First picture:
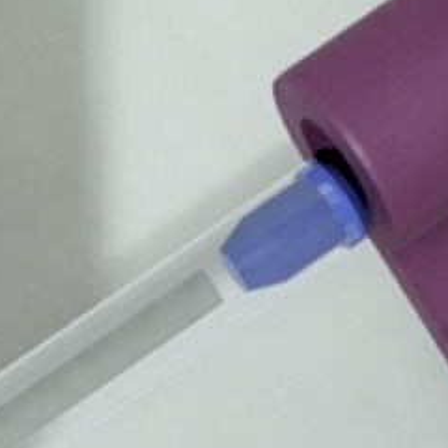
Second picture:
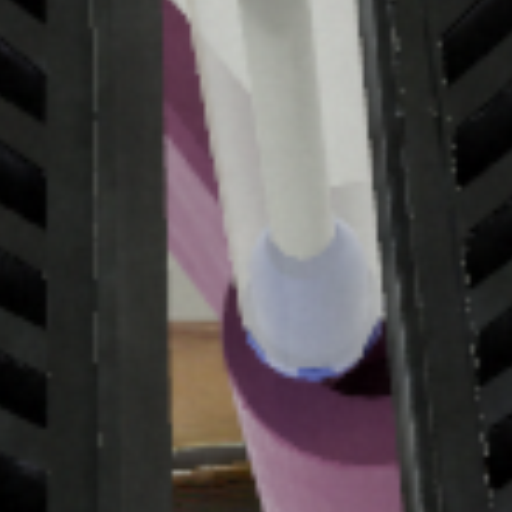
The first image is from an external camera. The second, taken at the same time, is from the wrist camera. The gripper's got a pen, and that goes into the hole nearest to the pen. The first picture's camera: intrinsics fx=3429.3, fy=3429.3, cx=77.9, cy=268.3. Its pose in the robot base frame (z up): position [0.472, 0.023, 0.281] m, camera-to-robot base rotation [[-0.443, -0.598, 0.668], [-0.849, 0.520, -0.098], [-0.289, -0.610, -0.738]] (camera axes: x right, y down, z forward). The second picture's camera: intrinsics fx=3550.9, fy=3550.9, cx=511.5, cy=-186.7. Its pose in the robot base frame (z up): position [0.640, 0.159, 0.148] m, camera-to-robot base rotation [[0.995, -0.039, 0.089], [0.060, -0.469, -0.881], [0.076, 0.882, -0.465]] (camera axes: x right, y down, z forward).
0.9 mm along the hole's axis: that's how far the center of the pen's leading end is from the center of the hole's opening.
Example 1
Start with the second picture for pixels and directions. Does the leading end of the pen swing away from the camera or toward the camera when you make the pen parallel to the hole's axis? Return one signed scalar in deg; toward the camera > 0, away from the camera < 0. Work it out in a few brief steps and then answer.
Leading end at (314, 319)
30 mm back along its center line: (285, 92)
If it were straight, that would be at (272, 102)
The difference has a component of 7.9 px away from the camera
At about 19.65 px/mm, that's 7.9 / 19.65 = 0.4 mm
Its rear end leans asin(0.4 / 30) = 1° that way, so its leading end points toward the camera
=> -1

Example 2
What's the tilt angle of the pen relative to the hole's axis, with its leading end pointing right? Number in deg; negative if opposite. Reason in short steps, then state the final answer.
Leading end at (314, 319)
30 mm back along its center line: (285, 92)
If it were straight, that would be at (272, 102)
The difference has a component of 14.1 px right
At about 21.46 px/mm, that's 14.1 / 21.46 = 0.7 mm
Its rear end leans asin(0.7 / 30) = 1° that way, so its leading end points left
=> -1

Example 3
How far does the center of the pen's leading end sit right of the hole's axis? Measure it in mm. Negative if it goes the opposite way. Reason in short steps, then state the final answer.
Leading end at (314, 319), hole at (372, 320)
Gap along the axis ≈ 0.9 mm
Pushed straight in, it lands at (315, 325)
Its miss has a component of 57.6 px left
Scale that way ≈ 18.42 px/mm
Offset = 57.6 / 18.42 = 3.1 mm
=> -3.1
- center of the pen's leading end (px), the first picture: (347, 192)
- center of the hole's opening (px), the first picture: (334, 164)
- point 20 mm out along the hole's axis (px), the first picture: (127, 308)
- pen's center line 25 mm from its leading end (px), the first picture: (84, 373)
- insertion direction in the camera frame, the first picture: [0.81, -0.56, 0.15]
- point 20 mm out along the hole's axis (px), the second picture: (352, 183)
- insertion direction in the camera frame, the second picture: [0.01, 0.46, 0.89]
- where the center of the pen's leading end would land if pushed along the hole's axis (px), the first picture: (356, 186)

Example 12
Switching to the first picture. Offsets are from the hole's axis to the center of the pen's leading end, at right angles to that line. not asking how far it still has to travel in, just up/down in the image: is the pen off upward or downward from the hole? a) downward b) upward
a

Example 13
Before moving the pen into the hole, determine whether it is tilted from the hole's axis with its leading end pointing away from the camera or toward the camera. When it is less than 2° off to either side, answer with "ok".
ok
